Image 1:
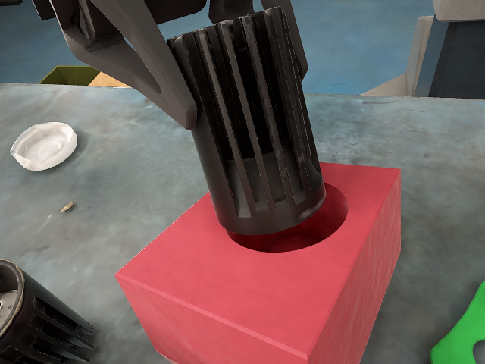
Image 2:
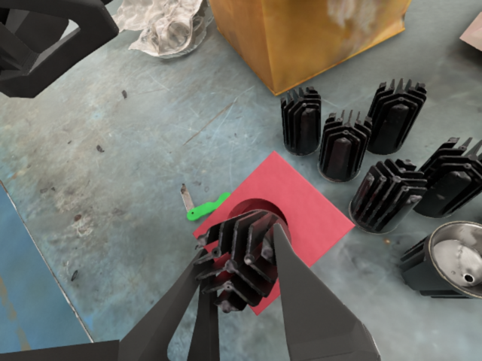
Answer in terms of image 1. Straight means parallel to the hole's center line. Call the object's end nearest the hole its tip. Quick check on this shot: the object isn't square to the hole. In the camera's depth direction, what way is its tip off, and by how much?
Toward the camera, 3°

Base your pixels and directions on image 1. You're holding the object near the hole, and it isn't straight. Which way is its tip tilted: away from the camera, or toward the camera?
toward

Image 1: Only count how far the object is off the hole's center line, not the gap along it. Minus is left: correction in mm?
5.3 mm

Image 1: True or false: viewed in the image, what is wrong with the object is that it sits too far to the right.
False

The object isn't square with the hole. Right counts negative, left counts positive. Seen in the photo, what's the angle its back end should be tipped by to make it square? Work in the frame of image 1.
-2°

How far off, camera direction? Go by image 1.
6.4 mm too far from the camera.

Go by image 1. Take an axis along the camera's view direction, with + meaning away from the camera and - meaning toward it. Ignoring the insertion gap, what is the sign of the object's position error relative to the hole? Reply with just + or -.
+
